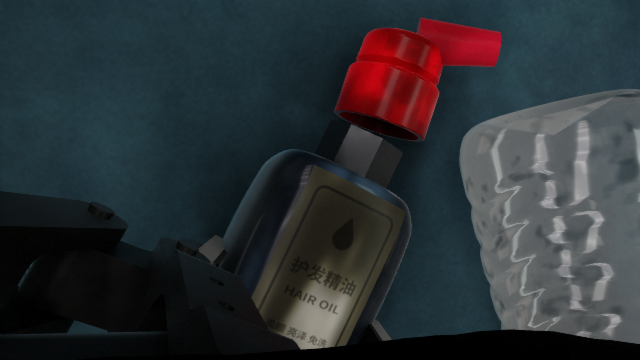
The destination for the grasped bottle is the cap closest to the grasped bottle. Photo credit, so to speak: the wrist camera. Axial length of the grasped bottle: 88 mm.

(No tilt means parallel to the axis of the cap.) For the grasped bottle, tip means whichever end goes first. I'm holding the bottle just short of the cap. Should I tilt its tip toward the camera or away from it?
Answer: Toward the camera.
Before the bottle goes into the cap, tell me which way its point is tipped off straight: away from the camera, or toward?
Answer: Away
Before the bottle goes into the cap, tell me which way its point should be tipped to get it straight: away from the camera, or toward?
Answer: Toward
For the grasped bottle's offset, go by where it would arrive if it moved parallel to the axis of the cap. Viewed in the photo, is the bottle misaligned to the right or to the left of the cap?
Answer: Left
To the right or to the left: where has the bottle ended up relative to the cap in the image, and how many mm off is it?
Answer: To the left, 2 mm
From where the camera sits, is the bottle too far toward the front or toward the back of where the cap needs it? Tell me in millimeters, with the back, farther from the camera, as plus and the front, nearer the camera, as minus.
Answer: -9 mm
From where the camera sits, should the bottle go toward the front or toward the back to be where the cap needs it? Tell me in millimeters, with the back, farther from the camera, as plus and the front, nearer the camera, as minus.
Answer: +9 mm
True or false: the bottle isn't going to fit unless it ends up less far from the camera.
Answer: False
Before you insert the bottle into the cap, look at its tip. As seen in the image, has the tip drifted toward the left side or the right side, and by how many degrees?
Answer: The right side, 7.1 degrees
